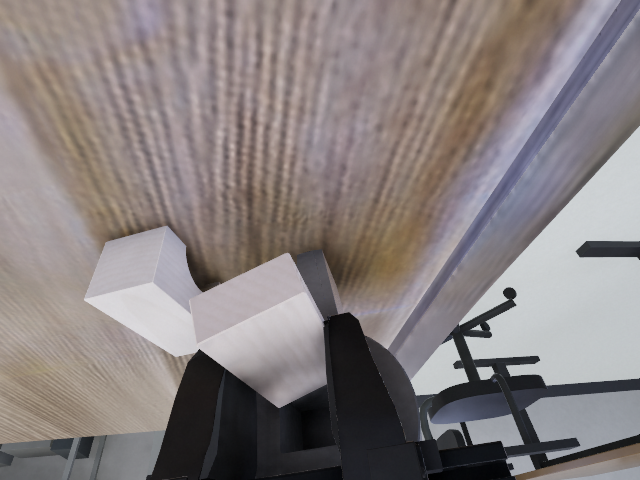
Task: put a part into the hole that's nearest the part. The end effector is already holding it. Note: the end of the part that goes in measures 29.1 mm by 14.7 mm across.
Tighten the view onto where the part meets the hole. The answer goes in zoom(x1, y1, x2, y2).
zoom(110, 210, 380, 480)
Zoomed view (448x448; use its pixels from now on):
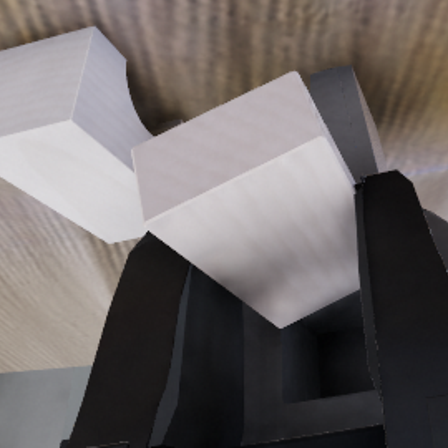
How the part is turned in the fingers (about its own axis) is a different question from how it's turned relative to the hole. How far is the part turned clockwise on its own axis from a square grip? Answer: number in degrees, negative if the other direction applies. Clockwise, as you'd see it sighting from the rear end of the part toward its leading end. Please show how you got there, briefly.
Across its leading end, its midline runs from (270,299) to (384,241)
Square in the fingers, that would run from (268,281) to (389,258)
So it's rolled about 16° counterclockwise
Final answer: -16
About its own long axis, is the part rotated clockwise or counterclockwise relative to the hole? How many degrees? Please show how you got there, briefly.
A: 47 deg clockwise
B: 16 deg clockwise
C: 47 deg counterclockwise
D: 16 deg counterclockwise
Across its leading end, its midline runs from (270,299) to (384,241)
Matched to the hole, that would run from (268,281) to (389,258)
So it's rolled about 16° counterclockwise
Final answer: D
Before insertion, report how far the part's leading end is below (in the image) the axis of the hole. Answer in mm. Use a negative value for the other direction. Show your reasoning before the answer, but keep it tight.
Leading end at (328,270), hole at (357,338)
Gap along the axis ≈ 2.0 mm
Pushed straight in, it lands at (330,272)
Its miss has a component of 67.7 px toward the top of the picture
Scale that way ≈ 4.73 px/mm
Offset = 67.7 / 4.73 = 14.3 mm
Final answer: -14.3
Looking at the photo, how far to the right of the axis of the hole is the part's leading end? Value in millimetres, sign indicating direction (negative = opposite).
-6.4
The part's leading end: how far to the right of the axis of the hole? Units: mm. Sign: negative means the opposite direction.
-6.4
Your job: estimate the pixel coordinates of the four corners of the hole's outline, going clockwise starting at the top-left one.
(280,304), (427,277), (446,378), (282,404)
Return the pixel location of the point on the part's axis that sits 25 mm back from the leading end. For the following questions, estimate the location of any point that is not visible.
(294,229)
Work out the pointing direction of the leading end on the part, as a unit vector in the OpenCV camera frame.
[0.24, 0.61, 0.76]
